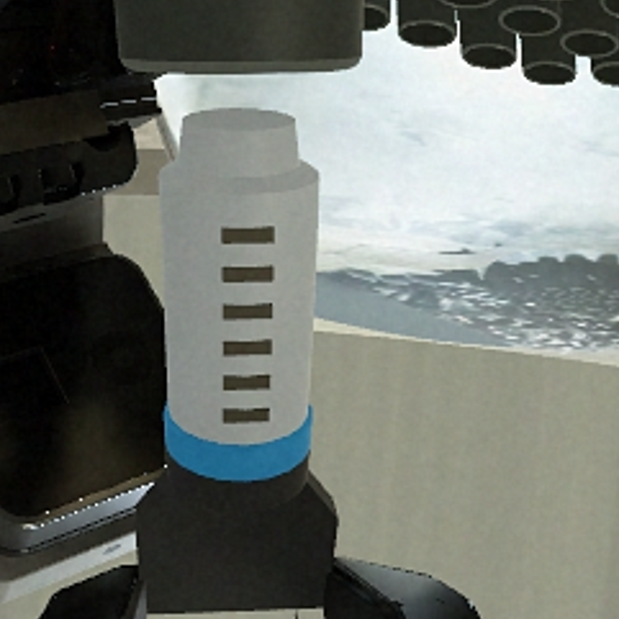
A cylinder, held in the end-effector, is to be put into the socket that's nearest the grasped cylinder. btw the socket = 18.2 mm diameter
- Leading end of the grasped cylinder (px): (238, 118)
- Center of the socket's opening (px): (240, 61)
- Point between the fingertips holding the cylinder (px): (233, 578)
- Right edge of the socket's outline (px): (347, 62)
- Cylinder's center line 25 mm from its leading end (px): (239, 363)
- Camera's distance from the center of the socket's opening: 7.7 cm
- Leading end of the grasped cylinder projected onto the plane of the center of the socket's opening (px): (236, 62)
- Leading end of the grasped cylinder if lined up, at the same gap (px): (242, 117)

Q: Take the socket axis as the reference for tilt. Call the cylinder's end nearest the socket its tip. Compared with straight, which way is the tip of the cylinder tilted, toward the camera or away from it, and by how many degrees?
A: Toward the camera, 3°

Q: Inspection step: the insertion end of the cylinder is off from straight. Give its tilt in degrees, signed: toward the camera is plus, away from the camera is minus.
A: 3°

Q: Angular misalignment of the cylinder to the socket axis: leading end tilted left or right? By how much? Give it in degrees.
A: Right, 1 degree

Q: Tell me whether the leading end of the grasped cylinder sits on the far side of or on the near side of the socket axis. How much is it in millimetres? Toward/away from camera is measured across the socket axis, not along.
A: Hard to tell from this view: probably between 10.0 mm to the near side and 1.0 mm to the far side. I'd look again from closer, or from another side.
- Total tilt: 3 degrees
